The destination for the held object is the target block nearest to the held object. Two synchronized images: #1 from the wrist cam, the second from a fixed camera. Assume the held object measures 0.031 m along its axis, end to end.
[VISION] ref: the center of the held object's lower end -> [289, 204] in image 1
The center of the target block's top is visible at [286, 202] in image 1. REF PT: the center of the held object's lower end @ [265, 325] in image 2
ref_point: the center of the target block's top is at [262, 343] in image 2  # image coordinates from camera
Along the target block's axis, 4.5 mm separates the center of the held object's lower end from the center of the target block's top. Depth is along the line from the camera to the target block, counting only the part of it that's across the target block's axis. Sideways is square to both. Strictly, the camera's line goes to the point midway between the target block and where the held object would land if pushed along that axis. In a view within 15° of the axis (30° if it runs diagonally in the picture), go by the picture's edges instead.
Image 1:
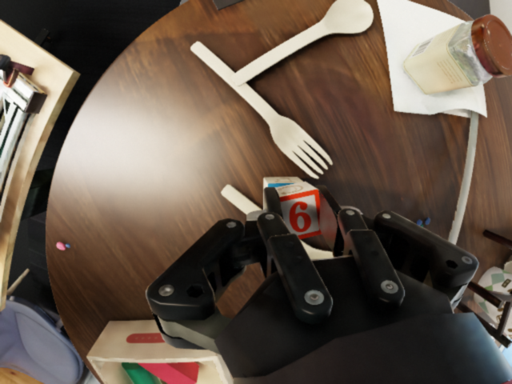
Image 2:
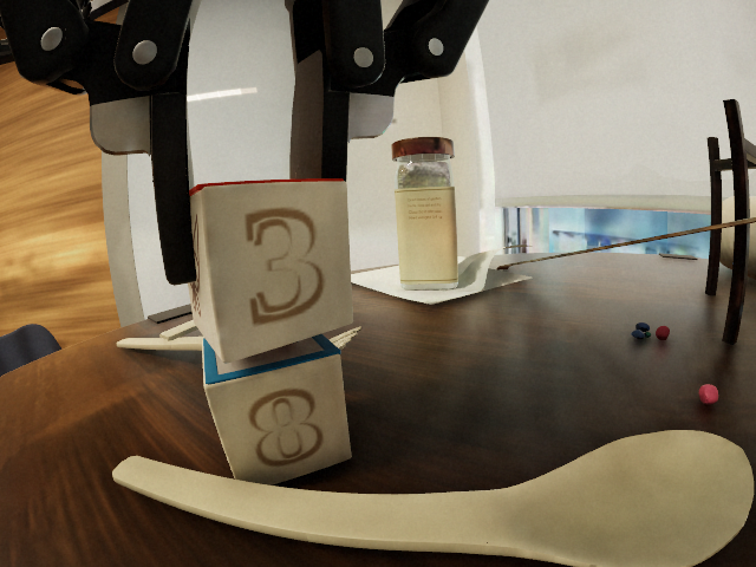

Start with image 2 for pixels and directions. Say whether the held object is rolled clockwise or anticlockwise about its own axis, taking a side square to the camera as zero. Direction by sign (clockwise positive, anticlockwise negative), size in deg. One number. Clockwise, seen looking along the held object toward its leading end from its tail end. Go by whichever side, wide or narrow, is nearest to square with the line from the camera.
-19

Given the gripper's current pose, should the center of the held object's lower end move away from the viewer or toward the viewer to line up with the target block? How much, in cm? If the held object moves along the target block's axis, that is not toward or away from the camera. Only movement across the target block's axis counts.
0.1 cm away

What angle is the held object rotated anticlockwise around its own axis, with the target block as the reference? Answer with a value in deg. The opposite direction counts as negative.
11

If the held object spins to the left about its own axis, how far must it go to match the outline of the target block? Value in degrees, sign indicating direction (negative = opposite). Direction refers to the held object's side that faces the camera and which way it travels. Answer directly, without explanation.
11

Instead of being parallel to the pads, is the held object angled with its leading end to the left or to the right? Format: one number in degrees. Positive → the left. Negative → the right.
0

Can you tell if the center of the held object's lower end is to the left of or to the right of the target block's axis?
right

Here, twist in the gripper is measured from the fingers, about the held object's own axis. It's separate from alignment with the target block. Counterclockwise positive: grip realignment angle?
-10°

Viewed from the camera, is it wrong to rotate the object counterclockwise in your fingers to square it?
Yes
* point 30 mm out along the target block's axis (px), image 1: [294, 212]
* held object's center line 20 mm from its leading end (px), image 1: [295, 212]
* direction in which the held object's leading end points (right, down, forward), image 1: [-0.05, -0.20, 0.98]
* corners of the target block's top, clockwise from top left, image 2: [199, 337], [303, 316], [344, 349], [203, 383]
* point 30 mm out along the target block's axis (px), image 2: [243, 211]
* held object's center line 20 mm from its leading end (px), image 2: [253, 236]
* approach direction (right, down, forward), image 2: [0.07, 0.97, 0.21]
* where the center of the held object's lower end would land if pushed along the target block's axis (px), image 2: [269, 343]
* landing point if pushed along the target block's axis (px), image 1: [288, 203]

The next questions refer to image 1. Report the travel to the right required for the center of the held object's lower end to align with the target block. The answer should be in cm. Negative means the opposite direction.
-0.1

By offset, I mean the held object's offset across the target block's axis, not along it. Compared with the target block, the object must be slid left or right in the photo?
Left
